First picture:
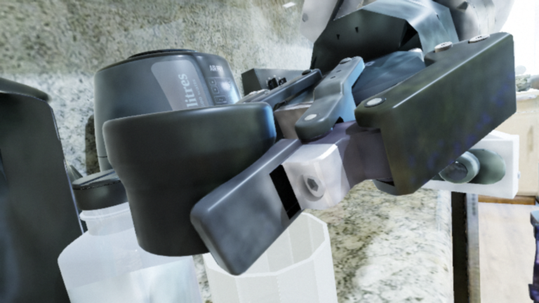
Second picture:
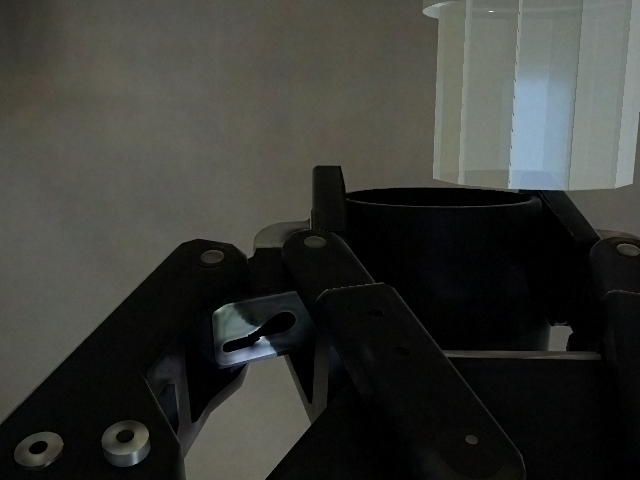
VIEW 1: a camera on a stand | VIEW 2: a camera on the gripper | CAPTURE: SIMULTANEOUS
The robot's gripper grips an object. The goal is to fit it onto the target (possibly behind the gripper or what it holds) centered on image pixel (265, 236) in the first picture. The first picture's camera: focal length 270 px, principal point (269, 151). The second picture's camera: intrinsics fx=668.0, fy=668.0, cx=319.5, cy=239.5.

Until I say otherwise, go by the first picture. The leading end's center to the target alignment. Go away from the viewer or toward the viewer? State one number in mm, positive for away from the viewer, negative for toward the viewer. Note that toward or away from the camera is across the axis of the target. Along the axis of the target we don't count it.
-11.1

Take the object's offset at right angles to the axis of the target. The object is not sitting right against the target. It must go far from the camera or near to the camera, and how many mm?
Near to the camera, by 11.1 mm.

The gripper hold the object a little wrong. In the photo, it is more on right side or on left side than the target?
Left side

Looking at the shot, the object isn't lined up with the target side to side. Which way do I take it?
Right

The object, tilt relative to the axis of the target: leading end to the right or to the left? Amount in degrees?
Left, 2°

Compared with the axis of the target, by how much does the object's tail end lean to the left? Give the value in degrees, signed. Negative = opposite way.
-2

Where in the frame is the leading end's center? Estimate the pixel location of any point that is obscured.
(210, 221)

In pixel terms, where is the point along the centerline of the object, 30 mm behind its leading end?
(195, 136)

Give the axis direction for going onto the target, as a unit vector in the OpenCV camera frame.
[0.16, 0.97, 0.17]

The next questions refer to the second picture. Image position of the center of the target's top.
(527, 178)

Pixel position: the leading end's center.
(435, 195)

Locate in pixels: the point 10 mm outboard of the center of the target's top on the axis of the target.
(524, 223)

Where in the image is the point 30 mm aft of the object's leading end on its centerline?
(433, 319)

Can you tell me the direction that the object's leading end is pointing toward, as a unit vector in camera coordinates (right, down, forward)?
[-0.01, -0.99, -0.17]

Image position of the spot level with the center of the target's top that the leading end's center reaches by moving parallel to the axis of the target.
(436, 173)

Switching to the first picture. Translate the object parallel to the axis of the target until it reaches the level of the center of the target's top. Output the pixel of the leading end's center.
(213, 234)

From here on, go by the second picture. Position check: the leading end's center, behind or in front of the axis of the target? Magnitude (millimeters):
Behind, 4.6 mm
